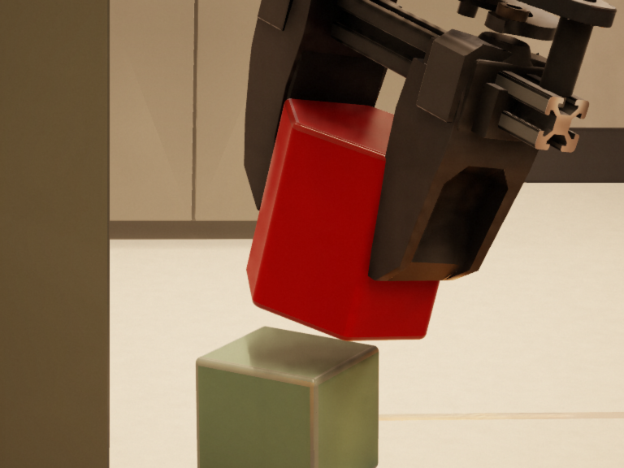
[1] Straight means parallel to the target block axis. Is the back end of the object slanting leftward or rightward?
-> It slants rightward.

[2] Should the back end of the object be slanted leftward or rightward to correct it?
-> It should be slanted leftward.

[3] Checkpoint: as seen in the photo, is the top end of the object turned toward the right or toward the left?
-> right

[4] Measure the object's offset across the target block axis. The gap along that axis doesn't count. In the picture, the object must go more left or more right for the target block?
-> More left

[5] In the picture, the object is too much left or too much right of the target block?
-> Too much right

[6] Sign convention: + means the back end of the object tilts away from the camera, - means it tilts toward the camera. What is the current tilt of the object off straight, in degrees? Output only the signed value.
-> -2
